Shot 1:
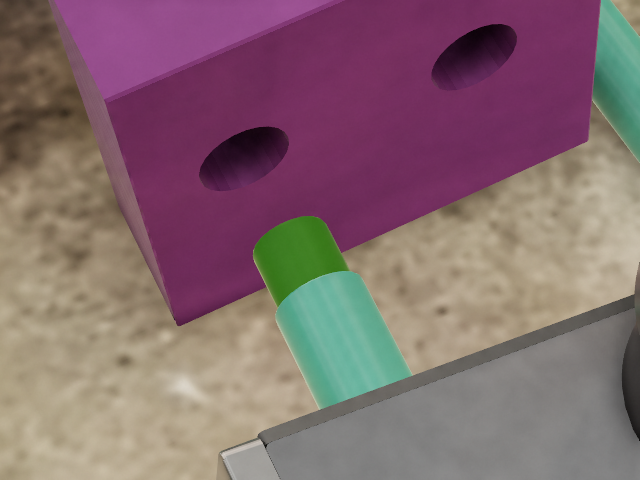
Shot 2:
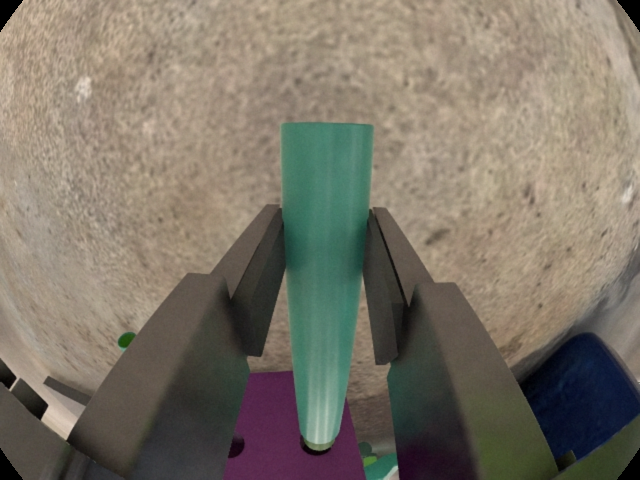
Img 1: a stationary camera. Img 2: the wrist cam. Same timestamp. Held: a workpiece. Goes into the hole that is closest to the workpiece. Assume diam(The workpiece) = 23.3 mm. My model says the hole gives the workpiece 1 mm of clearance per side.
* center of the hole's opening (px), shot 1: (244, 159)
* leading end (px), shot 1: (288, 239)
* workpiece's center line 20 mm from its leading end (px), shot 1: (322, 305)
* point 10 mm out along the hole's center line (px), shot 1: (260, 188)
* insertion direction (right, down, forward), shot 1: [-0.43, -0.78, 0.47]
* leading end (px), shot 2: (319, 437)
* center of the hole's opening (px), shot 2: (316, 440)
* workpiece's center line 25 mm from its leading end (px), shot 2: (319, 422)
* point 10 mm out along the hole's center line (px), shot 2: (316, 436)
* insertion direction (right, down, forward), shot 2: [0.00, 0.89, 0.46]
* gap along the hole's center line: 3.12 cm
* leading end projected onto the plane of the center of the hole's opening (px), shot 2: (319, 450)
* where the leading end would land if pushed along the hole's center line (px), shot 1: (237, 144)
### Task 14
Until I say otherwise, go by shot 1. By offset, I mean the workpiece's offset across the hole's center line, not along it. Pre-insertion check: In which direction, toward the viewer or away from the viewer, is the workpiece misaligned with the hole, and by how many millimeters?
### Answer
Toward the viewer, 8.3 mm
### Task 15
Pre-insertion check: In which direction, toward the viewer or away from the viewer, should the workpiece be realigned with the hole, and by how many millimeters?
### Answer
Away from the viewer, 8.3 mm
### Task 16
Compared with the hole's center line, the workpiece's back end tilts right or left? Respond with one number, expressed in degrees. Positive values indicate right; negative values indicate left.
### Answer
-1
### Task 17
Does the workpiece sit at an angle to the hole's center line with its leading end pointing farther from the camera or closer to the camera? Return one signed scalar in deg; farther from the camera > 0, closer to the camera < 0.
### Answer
-2
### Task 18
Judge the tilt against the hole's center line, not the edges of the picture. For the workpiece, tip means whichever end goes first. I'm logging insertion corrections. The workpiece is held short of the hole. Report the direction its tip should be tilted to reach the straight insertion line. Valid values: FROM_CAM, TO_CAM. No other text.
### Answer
FROM_CAM
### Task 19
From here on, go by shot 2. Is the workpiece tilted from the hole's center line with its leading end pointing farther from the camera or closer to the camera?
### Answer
closer
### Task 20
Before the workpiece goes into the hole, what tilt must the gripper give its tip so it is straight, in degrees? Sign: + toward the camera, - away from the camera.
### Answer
-2°
